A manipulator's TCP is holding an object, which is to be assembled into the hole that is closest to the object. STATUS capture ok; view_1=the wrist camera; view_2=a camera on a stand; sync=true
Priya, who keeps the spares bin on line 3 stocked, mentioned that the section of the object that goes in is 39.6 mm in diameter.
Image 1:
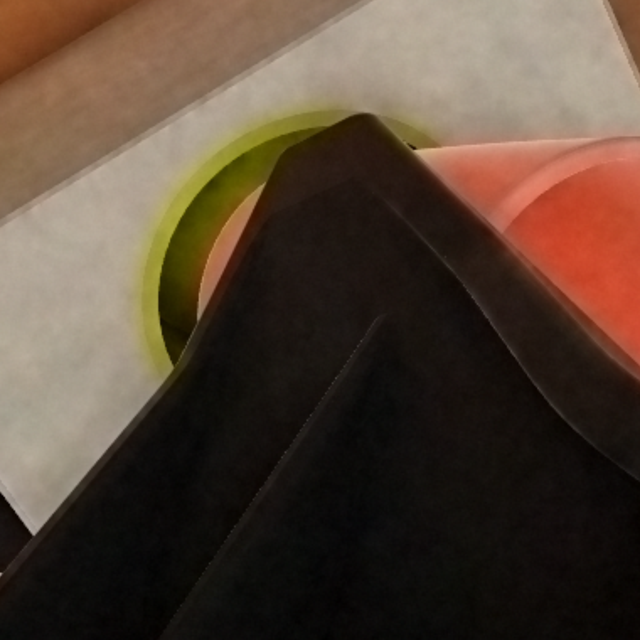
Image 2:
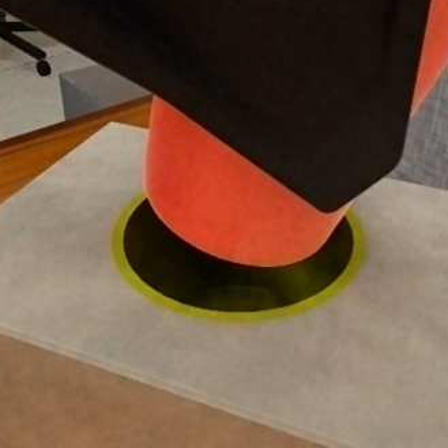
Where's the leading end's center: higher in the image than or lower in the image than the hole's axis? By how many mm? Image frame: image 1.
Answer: higher, 0.6 mm

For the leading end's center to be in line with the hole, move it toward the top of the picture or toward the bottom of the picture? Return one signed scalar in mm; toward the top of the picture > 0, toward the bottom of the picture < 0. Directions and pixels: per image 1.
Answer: -0.6
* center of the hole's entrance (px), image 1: [323, 289]
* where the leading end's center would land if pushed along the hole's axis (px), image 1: [310, 286]
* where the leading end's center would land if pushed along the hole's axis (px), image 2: [234, 223]
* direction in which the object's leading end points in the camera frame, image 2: [-0.30, 0.81, 0.50]
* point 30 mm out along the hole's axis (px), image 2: [241, 68]
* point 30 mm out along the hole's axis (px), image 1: [417, 397]

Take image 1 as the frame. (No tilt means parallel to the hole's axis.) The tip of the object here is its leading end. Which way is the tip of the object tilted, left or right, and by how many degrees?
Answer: Left, 12 degrees

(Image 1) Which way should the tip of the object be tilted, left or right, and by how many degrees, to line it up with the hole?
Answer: Right, 12 degrees
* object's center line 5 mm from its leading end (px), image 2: [243, 182]
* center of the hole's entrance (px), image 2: [238, 229]

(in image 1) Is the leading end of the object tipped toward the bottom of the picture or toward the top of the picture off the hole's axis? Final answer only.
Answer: down
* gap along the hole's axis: 4.0 mm
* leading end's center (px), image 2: [235, 204]
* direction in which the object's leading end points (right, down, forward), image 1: [-0.51, -0.07, 0.86]
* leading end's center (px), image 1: [321, 298]

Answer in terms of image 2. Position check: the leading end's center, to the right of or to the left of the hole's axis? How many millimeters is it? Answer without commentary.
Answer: left, 0.6 mm

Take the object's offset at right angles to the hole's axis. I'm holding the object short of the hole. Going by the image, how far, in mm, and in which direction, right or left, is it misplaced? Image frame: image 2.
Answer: 0.6 mm, left
